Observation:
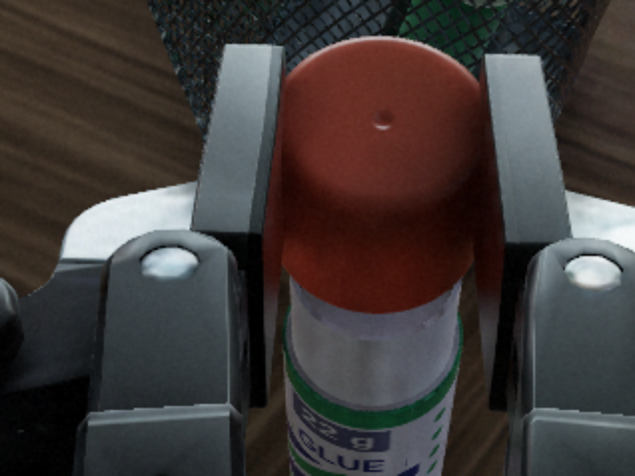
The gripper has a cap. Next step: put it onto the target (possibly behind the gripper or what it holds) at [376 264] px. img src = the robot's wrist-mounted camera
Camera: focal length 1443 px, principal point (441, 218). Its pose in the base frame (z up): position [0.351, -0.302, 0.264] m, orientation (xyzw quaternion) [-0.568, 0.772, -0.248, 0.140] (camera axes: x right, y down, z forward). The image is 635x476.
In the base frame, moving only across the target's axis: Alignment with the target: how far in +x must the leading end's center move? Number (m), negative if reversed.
0.0024

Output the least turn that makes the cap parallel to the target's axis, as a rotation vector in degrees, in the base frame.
[0, 0, 0]

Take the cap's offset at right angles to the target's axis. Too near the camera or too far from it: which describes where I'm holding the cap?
Too near the camera.

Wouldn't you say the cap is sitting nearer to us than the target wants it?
Yes

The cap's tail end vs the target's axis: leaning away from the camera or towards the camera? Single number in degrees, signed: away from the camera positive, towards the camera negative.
0

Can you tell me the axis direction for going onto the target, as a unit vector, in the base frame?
[0.00, 0.00, -1.00]

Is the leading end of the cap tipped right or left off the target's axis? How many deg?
left, 1°

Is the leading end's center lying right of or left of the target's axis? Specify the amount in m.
left, 0.0004 m

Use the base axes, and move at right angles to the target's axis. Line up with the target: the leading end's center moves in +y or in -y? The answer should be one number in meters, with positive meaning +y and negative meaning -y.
-0.0012

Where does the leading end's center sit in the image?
(376, 222)

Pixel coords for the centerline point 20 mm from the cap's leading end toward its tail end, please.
(382, 127)

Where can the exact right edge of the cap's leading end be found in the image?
(480, 228)

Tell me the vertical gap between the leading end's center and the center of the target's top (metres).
0.0144 m

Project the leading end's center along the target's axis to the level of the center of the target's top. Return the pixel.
(373, 280)

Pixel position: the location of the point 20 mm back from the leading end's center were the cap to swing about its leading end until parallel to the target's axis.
(380, 126)
